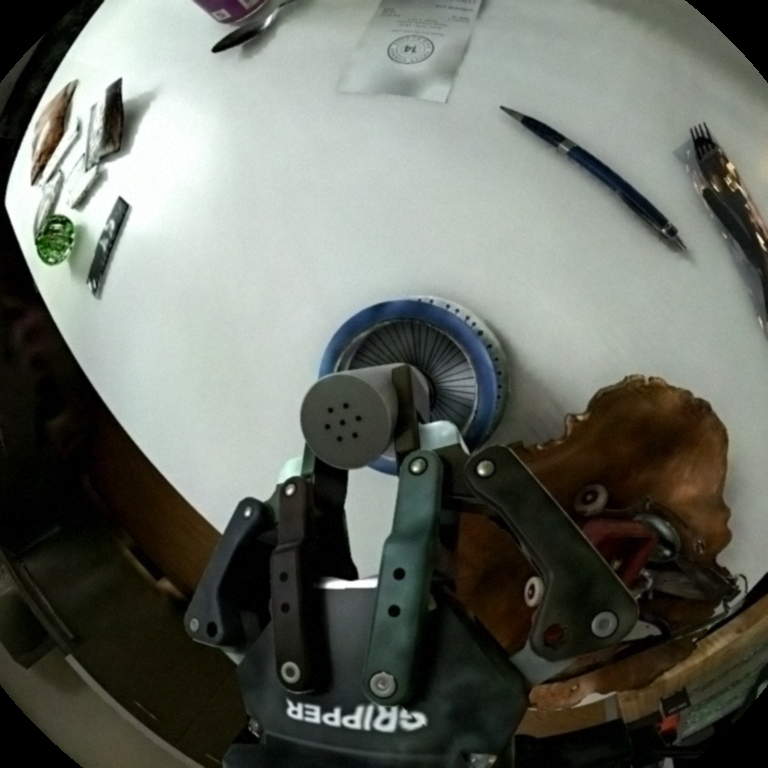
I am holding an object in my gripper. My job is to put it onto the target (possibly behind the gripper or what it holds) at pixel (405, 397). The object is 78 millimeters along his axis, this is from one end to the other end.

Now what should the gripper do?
Tilt the object's back end 2.0° right and 5.8° down in the image, pivoting on its leading end. Shift the object 2.1 mm right and 4.3 mm down in the image. Then push it straight on.
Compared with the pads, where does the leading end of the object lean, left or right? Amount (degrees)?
Left, 1.0°
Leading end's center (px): (399, 392)
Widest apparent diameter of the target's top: 54 px
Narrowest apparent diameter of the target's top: 51 px
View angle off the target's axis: 17.1°
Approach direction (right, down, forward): [0.24, -0.20, 0.95]
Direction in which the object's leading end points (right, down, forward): [0.27, -0.10, 0.96]
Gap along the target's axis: 7.1 mm
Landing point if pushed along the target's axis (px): (402, 389)
